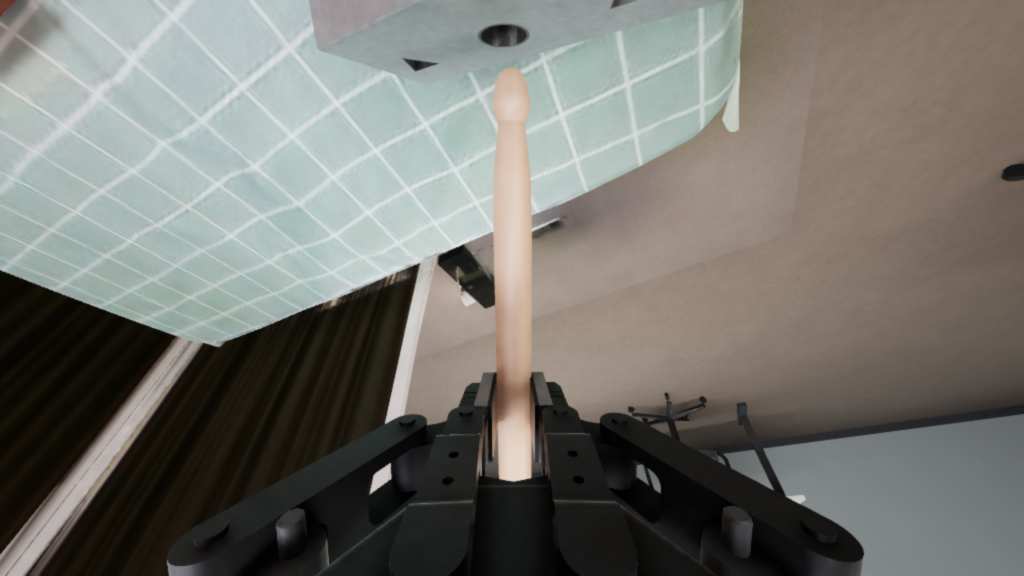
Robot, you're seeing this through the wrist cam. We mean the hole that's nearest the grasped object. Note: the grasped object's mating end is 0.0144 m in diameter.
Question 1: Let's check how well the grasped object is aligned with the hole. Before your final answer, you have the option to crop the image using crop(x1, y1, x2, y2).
crop(370, 0, 620, 250)
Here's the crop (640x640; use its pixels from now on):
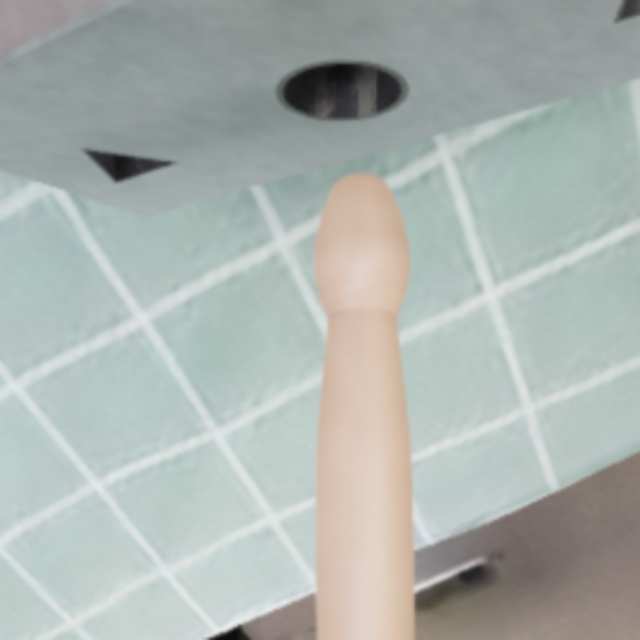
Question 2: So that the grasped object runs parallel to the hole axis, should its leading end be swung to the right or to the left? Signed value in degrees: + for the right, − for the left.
-1
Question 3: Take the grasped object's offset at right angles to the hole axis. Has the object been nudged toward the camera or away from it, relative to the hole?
Toward it
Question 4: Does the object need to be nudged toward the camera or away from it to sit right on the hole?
Away from it
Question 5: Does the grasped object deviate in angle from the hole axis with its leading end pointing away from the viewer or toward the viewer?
away
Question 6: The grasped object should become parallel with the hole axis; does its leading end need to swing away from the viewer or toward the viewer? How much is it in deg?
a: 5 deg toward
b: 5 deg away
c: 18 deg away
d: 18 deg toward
a
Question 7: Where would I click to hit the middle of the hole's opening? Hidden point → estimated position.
(342, 93)
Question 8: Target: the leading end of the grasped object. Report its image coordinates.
(360, 180)
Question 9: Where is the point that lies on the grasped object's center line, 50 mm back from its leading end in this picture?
(364, 533)
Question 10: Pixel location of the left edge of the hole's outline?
(282, 94)
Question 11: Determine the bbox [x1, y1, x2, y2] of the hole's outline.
[282, 64, 401, 118]
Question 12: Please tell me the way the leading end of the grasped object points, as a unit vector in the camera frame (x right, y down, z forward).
[-0.01, -0.98, -0.21]
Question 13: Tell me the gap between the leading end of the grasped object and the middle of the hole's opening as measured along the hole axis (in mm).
12.9 mm
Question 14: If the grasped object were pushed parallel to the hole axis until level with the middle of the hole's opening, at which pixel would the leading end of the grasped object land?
(358, 75)
